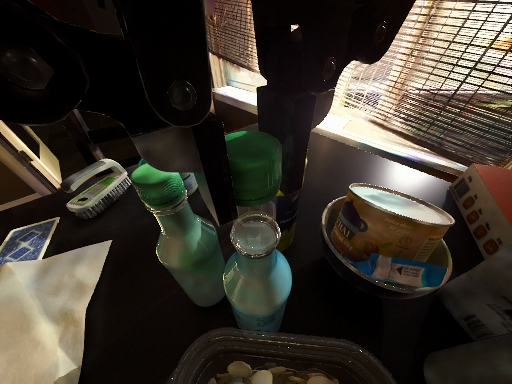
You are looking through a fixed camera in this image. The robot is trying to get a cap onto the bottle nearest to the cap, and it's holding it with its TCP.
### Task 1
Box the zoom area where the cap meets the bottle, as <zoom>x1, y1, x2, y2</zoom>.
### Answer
<zoom>160, 110, 310, 260</zoom>
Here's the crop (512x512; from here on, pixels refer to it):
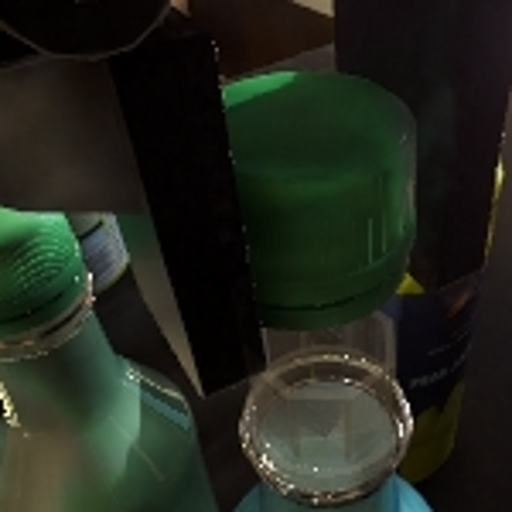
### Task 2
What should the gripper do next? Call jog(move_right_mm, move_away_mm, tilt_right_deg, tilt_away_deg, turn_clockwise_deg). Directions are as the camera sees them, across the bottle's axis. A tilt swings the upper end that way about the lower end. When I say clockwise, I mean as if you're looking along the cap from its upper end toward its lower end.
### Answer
jog(1.3, -1.9, 1, 0, 0)
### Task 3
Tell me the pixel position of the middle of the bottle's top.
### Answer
[322, 341]
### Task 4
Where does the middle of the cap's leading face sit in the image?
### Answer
[306, 259]
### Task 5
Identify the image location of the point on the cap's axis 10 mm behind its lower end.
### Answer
[300, 191]
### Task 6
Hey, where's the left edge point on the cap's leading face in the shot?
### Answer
[205, 266]
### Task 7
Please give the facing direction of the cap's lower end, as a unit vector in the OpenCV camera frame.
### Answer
[0.04, 0.74, 0.67]
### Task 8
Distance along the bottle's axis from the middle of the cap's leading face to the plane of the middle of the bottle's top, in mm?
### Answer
12.9 mm
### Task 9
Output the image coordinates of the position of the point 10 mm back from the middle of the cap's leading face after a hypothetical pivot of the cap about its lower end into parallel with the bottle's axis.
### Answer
[302, 190]
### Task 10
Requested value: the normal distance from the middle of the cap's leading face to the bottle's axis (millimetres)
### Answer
2.3 mm
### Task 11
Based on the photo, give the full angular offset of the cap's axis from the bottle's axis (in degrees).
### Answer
1 degree
